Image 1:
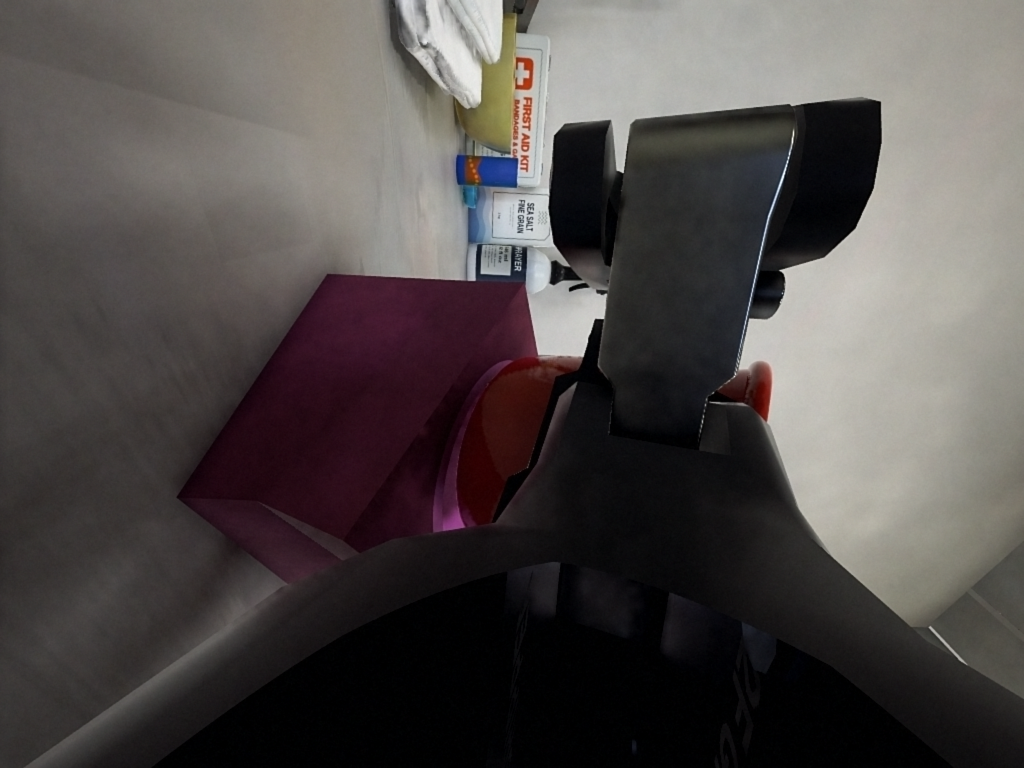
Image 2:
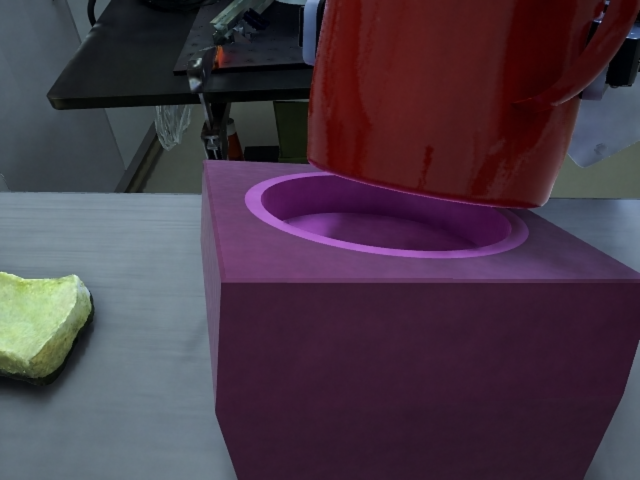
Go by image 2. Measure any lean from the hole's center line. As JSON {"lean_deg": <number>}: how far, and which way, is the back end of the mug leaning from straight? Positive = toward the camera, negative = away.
{"lean_deg": -7}

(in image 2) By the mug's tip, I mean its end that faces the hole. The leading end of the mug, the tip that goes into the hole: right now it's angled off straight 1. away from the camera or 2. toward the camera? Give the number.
2

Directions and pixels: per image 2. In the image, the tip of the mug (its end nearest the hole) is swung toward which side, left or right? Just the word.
left

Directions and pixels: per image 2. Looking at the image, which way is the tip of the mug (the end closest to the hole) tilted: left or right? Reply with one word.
left

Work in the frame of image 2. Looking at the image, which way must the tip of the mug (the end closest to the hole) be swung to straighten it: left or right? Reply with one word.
right

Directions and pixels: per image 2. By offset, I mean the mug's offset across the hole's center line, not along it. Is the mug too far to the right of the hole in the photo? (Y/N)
Y

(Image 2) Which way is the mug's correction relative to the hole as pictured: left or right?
Left
